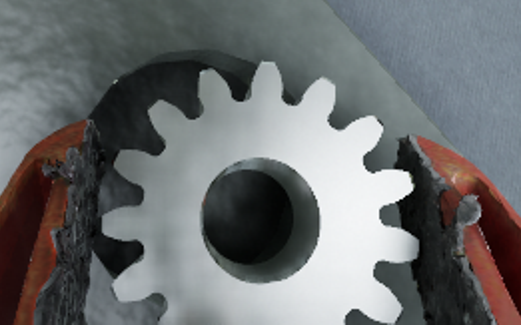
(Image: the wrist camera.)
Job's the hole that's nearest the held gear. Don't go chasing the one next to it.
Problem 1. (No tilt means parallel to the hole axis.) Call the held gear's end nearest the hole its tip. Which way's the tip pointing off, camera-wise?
Away from the camera.
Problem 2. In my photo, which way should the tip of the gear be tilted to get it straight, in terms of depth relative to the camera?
Toward the camera
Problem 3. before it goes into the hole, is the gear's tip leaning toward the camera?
no
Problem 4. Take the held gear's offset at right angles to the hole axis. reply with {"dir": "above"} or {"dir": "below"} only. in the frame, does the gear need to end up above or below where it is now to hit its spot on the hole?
{"dir": "above"}
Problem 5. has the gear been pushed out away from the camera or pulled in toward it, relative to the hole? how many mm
pushed out away from the camera, 7.2 mm
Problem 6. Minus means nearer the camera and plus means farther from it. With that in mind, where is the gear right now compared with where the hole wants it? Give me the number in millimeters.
+7.2 mm
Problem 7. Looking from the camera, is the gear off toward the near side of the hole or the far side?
Far side
